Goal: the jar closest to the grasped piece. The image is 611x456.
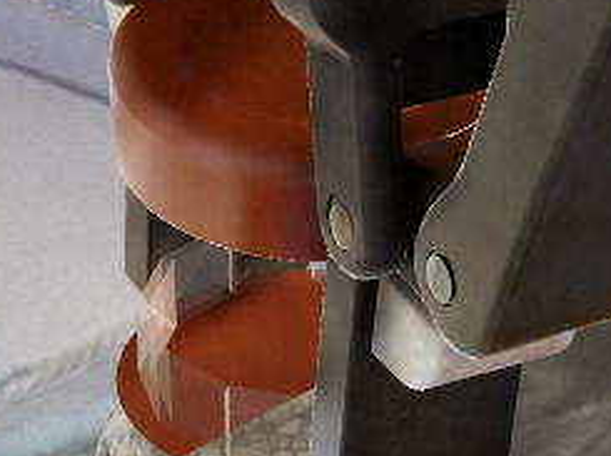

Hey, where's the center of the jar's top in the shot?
[313, 302]

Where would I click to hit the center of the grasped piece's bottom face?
[325, 140]

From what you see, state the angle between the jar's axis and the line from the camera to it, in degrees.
56

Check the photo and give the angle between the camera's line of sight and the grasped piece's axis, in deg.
56

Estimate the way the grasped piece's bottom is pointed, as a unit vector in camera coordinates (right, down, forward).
[-0.07, 0.78, 0.62]

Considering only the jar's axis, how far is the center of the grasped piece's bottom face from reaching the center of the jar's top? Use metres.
0.020 m

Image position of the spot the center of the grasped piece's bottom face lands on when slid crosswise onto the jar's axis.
[313, 148]

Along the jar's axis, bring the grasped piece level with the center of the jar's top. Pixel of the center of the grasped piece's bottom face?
[326, 294]

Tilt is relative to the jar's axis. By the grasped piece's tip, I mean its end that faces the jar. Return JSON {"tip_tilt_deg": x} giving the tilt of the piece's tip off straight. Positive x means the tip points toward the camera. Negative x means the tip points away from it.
{"tip_tilt_deg": -4}

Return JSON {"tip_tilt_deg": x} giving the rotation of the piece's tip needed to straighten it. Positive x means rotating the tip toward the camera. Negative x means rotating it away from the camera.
{"tip_tilt_deg": 4}

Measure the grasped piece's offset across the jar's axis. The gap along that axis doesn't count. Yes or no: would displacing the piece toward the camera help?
Yes

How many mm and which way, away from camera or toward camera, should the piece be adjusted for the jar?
2 mm toward the camera.
